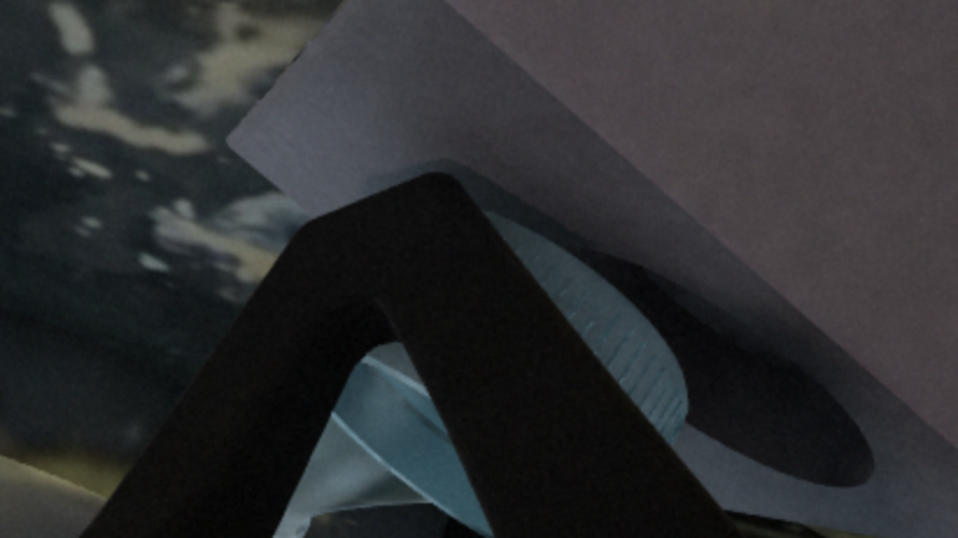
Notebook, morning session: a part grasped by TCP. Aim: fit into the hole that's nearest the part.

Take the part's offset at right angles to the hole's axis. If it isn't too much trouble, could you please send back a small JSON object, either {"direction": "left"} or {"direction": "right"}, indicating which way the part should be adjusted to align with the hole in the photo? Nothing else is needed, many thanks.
{"direction": "right"}

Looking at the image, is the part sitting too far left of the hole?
Yes

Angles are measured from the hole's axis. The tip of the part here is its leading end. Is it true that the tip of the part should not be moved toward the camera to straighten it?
No

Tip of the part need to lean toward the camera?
Yes
